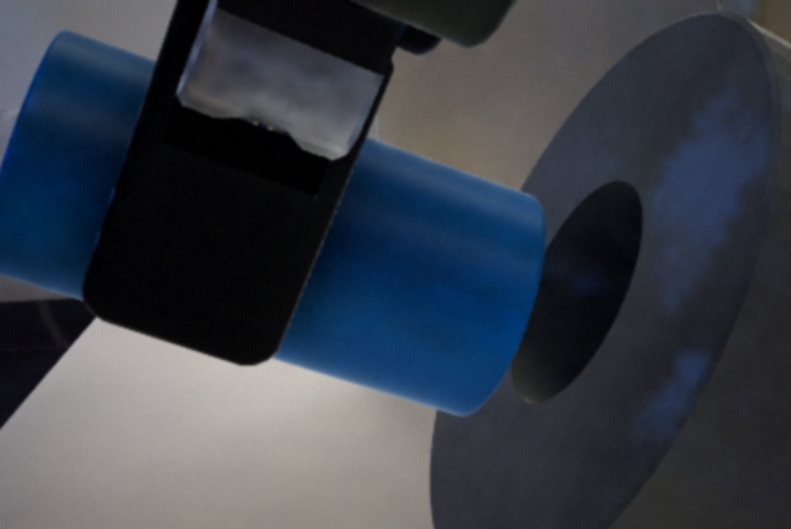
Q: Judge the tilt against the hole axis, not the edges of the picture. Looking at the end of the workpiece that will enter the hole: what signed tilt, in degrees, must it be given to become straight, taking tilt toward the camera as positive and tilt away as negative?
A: -2°

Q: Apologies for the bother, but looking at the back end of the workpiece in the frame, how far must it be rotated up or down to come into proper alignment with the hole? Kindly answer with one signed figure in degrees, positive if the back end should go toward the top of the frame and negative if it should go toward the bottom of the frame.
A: +5°

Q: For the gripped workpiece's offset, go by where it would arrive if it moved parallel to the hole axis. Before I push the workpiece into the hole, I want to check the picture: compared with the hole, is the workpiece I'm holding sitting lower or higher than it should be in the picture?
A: lower

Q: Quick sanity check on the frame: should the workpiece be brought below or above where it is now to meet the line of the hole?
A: Above

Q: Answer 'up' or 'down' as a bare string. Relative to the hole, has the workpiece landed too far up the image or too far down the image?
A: down

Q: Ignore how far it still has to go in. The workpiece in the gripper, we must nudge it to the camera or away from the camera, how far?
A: Away from the camera, 19 mm.

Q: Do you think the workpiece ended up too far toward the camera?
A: Yes
